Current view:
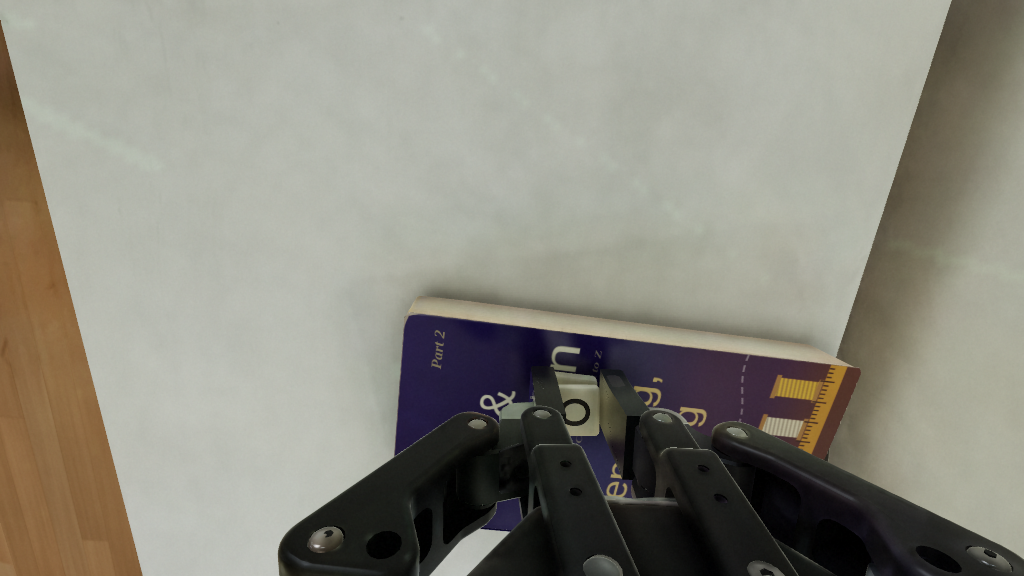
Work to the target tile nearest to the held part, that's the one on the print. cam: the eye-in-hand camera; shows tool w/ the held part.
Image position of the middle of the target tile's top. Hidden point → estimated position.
(570, 399)

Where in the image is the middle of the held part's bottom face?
(573, 408)

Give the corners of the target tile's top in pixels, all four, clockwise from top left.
(551, 375), (599, 381), (589, 422), (543, 417)

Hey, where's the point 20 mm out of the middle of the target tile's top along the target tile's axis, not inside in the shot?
(579, 430)

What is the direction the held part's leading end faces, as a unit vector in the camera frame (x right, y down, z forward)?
[-0.01, -0.09, 1.00]

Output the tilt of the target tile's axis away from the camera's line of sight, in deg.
34

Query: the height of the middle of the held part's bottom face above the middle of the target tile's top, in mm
6.5

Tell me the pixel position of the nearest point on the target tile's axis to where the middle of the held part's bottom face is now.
(573, 408)

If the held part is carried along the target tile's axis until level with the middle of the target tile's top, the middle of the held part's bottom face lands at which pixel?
(570, 399)

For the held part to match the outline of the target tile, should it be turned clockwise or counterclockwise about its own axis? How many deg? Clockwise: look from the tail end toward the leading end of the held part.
8 degrees clockwise

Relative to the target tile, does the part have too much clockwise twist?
No.

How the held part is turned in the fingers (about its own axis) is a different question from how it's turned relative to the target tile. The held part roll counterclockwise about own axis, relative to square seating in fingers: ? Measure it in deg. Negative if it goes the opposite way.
+2

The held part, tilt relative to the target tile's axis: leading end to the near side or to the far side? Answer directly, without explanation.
Far side

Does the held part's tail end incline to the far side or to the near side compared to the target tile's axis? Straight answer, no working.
Near side
